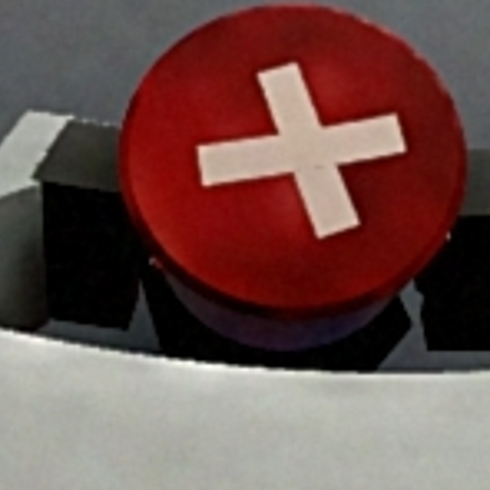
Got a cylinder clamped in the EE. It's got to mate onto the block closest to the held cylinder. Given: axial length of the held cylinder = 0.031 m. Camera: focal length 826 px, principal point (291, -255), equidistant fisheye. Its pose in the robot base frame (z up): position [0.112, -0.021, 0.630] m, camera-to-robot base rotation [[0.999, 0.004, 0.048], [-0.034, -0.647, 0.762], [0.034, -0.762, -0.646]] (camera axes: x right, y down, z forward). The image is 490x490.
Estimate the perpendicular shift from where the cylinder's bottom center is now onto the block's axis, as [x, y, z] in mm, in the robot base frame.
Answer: [-1.4, -9.1, 0.0]
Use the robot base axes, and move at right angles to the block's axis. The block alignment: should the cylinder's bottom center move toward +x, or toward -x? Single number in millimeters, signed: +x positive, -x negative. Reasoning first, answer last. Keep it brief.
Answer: Move to the right ≈ -1.1 mm, along [1.00, -0.03, 0.00]
Move toward the bottom of the picture ≈ 9.1 mm, along [-0.03, -1.00, 0.00]
x: -1.1 × 1.0 + 9.1 × -0.03 = -1.4 mm
Answer: -1.4
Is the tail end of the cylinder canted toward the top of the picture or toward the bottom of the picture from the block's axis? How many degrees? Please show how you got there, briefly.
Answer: Bottom at (284, 228)
30 mm back along its center line: (293, 150)
If it were straight, that would be at (294, 137)
The difference has a component of 13.1 px toward the bottom of the picture
At about 10.15 px/mm, that's 13.1 / 10.15 = 1.3 mm
Its tail end leans asin(1.3 / 30) = 2° that way, so its bottom points toward the top of the picture
Answer: Down, 2°
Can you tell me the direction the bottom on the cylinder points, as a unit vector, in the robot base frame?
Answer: [0.00, 0.04, -1.00]
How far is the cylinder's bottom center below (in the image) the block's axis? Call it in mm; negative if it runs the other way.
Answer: -9.1
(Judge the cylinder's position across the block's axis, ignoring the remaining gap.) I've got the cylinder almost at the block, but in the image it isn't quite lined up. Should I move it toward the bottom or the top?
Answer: bottom
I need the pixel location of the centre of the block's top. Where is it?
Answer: (274, 303)
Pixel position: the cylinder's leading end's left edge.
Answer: (155, 223)
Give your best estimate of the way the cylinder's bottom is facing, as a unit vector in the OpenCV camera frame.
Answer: [-0.03, 0.73, 0.68]
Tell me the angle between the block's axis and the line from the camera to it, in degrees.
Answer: 11°
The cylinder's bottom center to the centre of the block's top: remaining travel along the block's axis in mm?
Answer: Unclear from nearly end-on: about 0 to 9 mm. A look from the side would settle it.
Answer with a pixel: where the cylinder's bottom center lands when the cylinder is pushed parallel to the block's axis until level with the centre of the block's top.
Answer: (284, 234)
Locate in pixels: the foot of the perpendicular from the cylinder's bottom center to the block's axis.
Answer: (275, 299)
